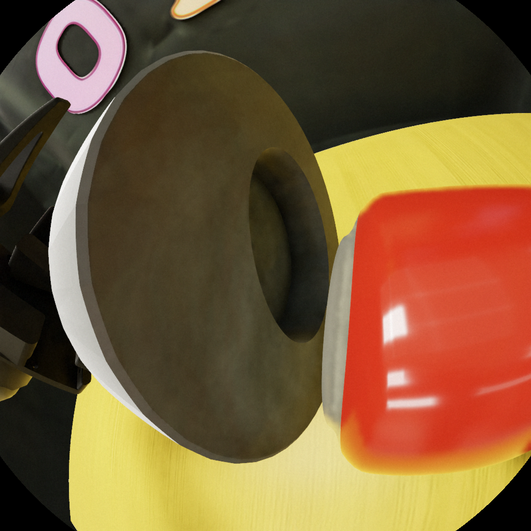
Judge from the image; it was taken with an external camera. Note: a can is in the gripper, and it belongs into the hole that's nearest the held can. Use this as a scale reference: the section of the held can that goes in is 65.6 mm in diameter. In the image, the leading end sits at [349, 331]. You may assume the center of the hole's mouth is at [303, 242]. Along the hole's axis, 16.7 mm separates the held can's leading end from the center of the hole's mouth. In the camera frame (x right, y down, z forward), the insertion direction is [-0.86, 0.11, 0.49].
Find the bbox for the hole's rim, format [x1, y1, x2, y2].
[248, 147, 328, 343]
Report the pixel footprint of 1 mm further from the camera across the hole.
1.0
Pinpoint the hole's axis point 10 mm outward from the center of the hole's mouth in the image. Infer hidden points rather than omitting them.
[331, 238]
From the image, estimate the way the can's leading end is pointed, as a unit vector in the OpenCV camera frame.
[-0.85, 0.05, 0.53]
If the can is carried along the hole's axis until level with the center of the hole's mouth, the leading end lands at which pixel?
[289, 332]
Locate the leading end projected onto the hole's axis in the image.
[349, 235]
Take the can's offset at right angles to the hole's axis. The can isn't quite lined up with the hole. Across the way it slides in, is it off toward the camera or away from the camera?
toward
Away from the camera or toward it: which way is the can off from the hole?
toward
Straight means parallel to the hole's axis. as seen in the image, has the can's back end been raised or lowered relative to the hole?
it's been lowered.
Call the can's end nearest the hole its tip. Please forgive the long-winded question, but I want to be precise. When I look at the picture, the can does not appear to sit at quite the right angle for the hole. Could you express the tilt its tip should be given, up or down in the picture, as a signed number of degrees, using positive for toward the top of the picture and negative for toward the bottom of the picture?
-4°
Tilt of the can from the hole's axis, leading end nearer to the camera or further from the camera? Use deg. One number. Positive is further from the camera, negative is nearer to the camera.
2
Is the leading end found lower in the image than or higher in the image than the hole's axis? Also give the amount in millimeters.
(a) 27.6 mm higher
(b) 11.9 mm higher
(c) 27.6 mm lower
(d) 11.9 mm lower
c
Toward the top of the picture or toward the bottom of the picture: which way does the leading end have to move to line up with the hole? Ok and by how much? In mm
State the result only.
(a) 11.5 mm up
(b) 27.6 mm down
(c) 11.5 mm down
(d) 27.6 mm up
d
